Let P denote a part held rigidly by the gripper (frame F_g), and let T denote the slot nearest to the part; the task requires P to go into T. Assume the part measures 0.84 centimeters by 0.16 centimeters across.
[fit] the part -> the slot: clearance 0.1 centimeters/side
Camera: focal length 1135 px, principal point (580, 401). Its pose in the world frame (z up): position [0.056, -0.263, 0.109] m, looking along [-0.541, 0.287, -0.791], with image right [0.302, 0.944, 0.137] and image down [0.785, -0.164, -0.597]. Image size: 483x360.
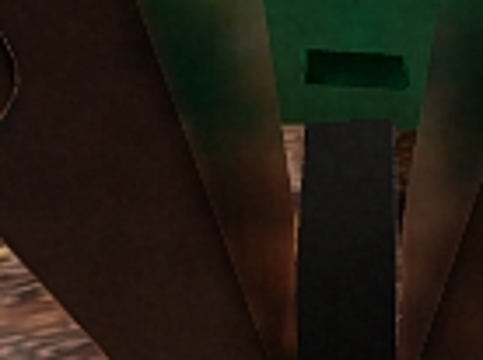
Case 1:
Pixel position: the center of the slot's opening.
(355, 70)

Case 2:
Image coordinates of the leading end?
(350, 125)

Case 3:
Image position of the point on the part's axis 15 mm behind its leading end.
(347, 229)

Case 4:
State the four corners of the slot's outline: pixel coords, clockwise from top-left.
(300, 48), (410, 55), (409, 90), (301, 84)

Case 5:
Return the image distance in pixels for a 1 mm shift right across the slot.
10.4

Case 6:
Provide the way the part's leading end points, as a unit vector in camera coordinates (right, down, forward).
[-0.11, -0.76, 0.64]

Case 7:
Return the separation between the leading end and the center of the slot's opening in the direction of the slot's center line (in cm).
0.67

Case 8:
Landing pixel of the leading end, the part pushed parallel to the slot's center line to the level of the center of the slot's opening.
(351, 93)

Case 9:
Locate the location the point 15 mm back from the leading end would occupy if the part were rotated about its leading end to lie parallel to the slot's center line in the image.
(348, 209)

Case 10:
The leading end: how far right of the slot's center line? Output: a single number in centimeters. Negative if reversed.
-0.04

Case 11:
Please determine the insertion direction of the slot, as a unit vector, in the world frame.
[-0.96, 0.19, -0.21]

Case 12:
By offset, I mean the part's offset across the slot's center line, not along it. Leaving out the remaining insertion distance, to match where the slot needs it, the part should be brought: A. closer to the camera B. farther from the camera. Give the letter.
A

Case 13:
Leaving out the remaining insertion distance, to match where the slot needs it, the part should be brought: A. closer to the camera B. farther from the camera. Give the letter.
A

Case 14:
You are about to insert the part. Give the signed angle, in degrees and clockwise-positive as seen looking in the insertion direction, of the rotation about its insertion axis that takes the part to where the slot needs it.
+9°

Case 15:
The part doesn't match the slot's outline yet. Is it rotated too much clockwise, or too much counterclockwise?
It's rotated too much counterclockwise.

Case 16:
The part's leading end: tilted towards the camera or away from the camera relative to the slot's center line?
towards

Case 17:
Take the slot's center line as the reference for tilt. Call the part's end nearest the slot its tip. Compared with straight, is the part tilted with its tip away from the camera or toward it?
It's tilted with its tip toward the camera.

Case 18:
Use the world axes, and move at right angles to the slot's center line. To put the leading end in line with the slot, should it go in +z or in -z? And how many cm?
0.25 cm +z

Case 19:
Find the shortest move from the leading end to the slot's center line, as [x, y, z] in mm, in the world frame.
[-0.4, 0.6, 2.5]
